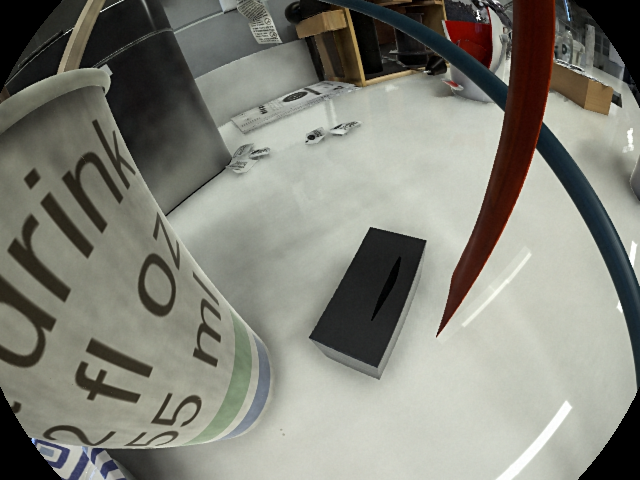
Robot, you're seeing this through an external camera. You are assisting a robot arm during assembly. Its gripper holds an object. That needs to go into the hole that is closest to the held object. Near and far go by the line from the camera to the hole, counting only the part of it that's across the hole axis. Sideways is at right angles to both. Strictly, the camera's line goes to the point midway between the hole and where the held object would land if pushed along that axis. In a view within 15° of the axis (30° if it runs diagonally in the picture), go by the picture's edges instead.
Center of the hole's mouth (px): (388, 286)
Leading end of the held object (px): (446, 302)
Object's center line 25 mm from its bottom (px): (475, 247)
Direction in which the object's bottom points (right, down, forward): [0.10, 0.71, 0.70]
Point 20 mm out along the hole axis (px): (387, 251)
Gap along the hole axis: 2.8 mm
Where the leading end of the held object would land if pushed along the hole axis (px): (444, 306)
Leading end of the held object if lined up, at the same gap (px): (388, 282)

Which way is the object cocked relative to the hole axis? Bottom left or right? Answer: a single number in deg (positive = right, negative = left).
-5.7

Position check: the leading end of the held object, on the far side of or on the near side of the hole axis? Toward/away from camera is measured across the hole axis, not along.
Near side

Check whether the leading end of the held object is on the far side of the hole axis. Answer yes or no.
No

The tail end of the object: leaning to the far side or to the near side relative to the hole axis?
Far side

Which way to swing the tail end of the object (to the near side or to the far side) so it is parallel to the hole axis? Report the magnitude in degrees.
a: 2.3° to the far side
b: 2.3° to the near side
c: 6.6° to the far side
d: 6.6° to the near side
d
